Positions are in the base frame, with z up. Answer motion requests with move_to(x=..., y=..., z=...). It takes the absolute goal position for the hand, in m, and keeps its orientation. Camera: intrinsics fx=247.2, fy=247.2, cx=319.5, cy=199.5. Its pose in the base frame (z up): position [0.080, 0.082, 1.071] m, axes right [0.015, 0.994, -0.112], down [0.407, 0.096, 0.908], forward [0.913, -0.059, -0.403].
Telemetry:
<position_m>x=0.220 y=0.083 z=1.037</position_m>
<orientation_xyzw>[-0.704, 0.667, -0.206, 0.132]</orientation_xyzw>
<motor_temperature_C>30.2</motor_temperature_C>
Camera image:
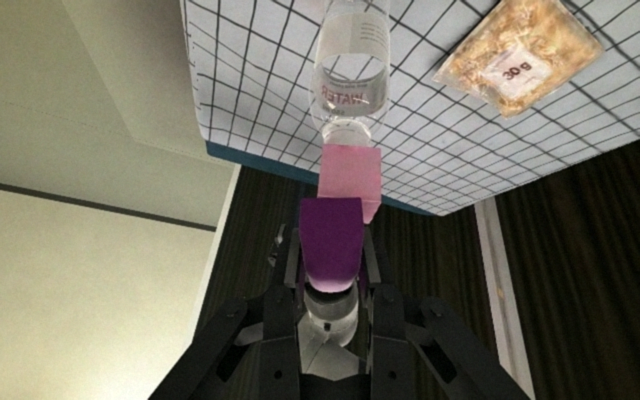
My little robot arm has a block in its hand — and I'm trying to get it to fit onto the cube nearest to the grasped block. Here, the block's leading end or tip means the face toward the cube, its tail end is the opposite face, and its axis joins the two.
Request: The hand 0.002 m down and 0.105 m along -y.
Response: move_to(x=0.220, y=-0.022, z=1.035)
